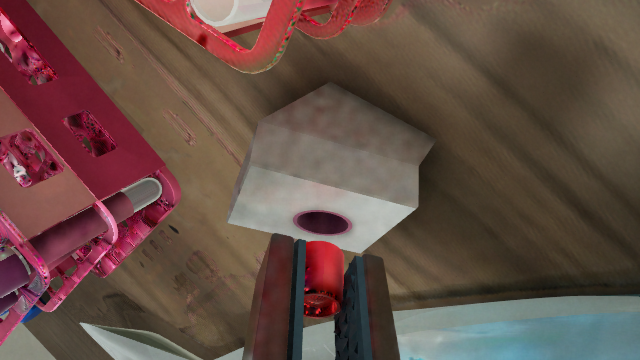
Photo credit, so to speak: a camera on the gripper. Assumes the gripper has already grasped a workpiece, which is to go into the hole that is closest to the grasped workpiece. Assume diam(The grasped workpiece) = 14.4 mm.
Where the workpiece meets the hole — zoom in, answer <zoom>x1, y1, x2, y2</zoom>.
<zoom>240, 140, 430, 330</zoom>
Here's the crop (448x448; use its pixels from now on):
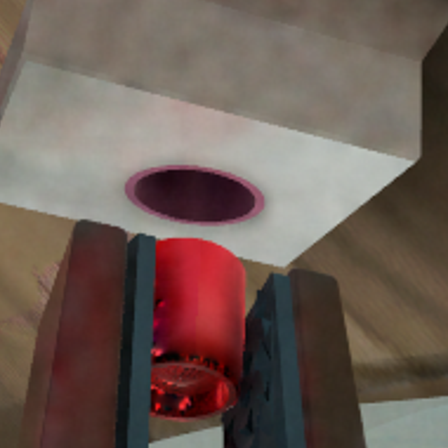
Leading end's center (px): (186, 272)
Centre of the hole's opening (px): (194, 196)
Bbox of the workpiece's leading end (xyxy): [127, 235, 245, 305]
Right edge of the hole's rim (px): (255, 204)
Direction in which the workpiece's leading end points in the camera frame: [0.05, -0.71, 0.70]
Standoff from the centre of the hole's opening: 13.4 mm
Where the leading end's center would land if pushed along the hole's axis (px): (197, 173)
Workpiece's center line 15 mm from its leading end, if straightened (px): (172, 394)
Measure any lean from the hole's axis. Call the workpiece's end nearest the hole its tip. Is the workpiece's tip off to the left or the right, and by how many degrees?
The left, 3°
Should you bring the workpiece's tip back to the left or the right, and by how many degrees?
The right, 3°
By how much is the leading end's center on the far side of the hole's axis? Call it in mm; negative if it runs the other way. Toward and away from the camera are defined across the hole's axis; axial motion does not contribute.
-7.4
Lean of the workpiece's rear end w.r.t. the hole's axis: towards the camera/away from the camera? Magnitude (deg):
Towards, 15 degrees
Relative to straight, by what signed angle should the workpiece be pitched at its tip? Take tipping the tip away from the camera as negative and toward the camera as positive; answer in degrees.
+15°
